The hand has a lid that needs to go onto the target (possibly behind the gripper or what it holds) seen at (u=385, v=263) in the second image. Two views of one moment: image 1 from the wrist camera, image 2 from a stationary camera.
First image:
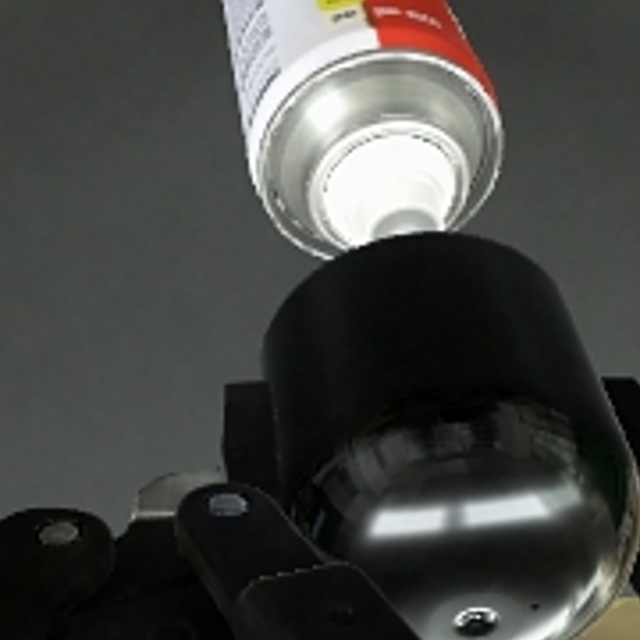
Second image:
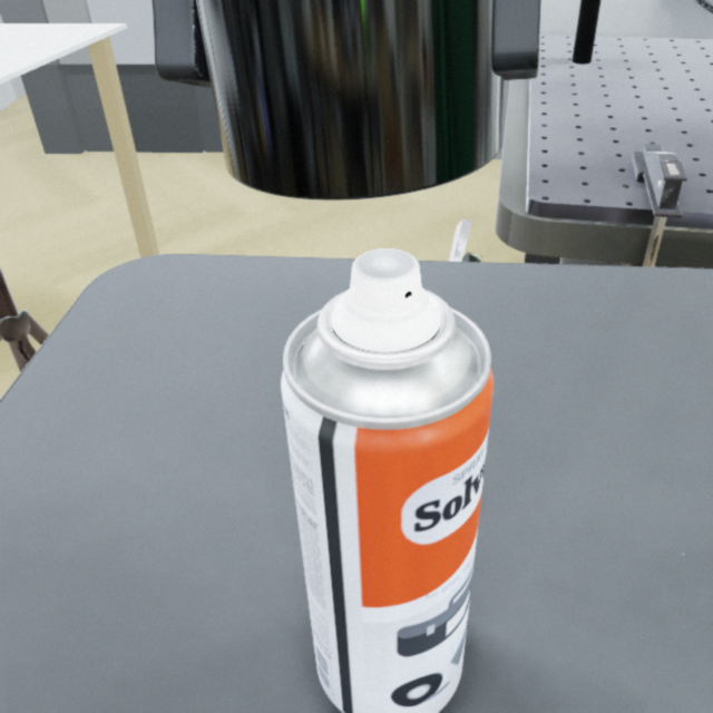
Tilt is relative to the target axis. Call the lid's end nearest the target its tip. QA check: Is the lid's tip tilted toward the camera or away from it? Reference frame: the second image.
The tip is tilted 4° toward the camera.
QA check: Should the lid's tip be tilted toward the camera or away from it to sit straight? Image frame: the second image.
The tip should be tilted 4° away from the camera.
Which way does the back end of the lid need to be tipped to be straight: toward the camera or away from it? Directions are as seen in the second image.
The back end needs to be tipped toward the camera.
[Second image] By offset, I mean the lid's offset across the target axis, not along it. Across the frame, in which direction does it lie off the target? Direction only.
left
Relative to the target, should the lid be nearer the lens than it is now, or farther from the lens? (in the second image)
Farther
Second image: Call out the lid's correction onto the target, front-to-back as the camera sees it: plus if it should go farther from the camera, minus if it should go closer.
+4.2 mm
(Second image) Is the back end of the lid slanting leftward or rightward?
It slants leftward.
